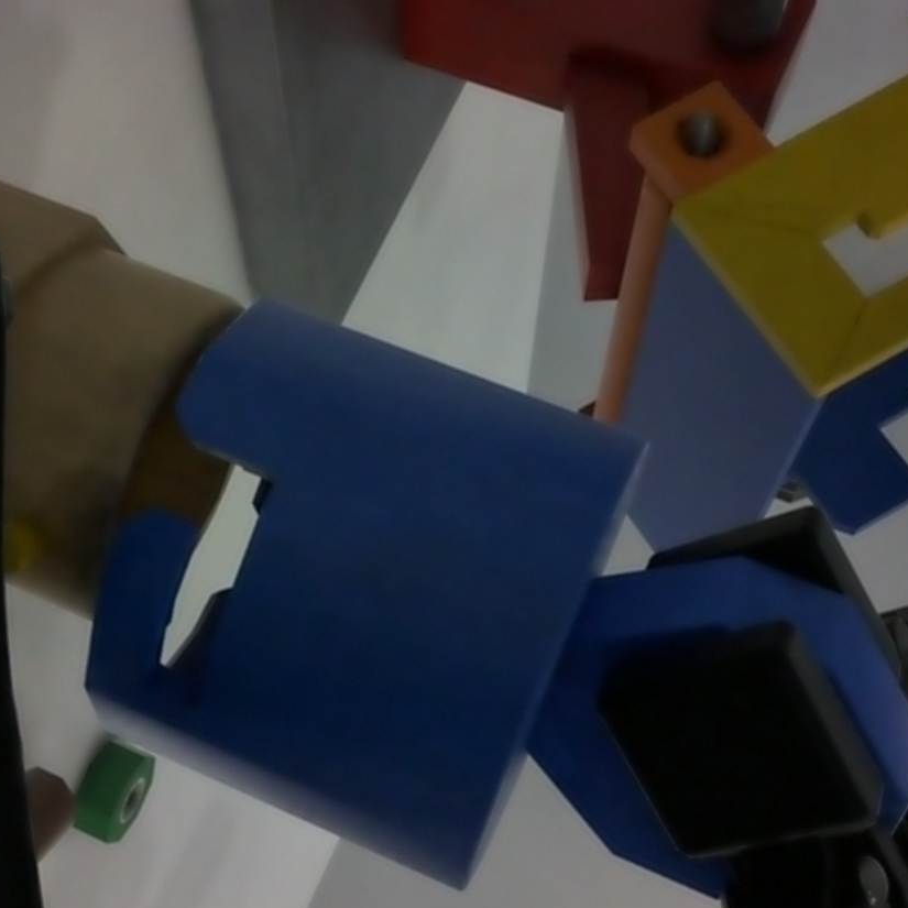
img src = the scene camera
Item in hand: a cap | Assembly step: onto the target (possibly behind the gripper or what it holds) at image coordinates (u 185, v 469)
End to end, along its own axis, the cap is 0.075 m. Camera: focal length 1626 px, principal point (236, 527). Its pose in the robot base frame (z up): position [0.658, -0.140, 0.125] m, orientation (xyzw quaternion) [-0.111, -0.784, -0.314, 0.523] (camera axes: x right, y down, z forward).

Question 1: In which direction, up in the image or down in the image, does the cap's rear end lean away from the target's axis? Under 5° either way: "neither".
neither
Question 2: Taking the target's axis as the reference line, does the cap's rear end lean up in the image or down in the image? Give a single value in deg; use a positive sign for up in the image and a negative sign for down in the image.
1
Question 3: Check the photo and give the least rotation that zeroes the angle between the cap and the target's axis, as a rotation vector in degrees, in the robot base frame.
[0, 1, 0]
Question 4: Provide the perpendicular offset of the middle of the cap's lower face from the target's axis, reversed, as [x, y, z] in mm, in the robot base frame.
[-6.3, -0.1, 0.0]
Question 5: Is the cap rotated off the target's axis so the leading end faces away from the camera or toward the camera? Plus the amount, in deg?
1° toward
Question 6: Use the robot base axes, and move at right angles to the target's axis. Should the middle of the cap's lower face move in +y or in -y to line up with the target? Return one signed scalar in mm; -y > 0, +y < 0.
0
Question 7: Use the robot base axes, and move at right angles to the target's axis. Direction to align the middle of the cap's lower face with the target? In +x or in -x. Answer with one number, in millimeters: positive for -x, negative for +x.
6
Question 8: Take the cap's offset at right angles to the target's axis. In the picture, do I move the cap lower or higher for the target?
Move it higher in the picture.
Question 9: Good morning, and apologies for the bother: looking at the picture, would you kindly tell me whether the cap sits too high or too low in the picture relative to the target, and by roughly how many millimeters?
Too low, by 4 mm
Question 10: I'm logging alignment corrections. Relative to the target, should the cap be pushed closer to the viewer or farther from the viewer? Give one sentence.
It should be pushed farther from the viewer.
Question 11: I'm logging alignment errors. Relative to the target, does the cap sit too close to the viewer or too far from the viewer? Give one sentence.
It sits too close to the viewer.
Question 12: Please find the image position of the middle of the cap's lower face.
(196, 513)
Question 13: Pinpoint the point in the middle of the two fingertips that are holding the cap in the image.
(705, 592)
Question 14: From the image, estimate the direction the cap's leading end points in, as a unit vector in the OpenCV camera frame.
[-0.90, -0.37, 0.24]
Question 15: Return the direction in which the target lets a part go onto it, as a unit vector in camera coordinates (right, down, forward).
[-0.89, -0.38, 0.25]
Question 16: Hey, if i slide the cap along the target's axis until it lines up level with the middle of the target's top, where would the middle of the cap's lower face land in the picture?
(158, 497)
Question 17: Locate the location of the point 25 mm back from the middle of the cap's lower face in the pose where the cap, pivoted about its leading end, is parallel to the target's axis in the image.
(411, 604)
